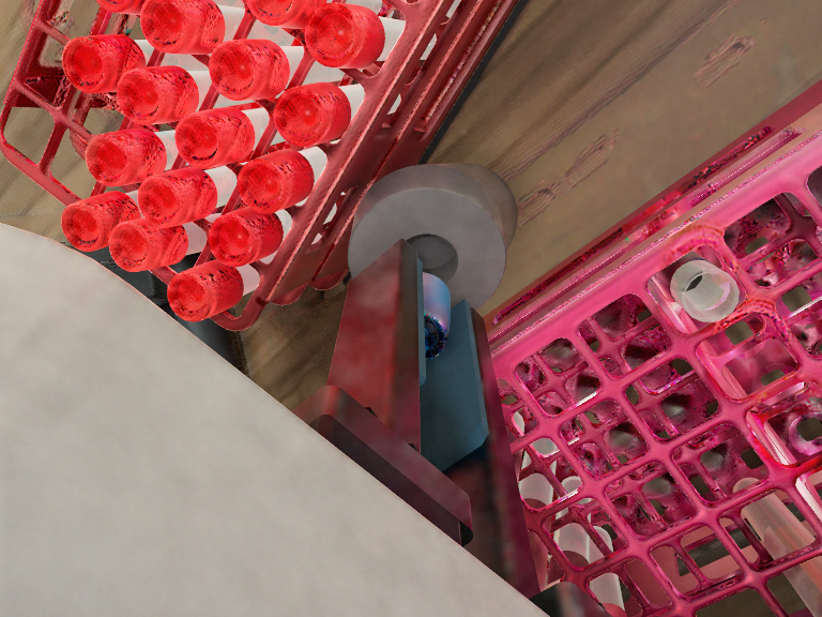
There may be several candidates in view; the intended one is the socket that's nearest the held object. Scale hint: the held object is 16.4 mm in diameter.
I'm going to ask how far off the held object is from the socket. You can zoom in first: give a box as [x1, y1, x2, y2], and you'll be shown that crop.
[320, 160, 490, 330]
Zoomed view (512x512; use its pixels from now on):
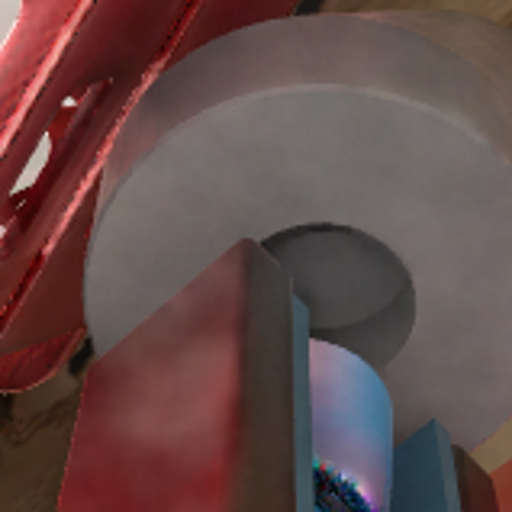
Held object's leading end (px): (299, 417)
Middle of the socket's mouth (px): (321, 307)
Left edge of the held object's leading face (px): (206, 415)
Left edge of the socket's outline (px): (225, 305)
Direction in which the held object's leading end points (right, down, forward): [0.04, -0.53, 0.85]
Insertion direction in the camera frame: [0.02, -0.57, 0.82]
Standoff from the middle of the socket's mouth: 19.5 mm
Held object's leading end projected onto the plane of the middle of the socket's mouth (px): (302, 303)
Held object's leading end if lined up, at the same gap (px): (320, 421)
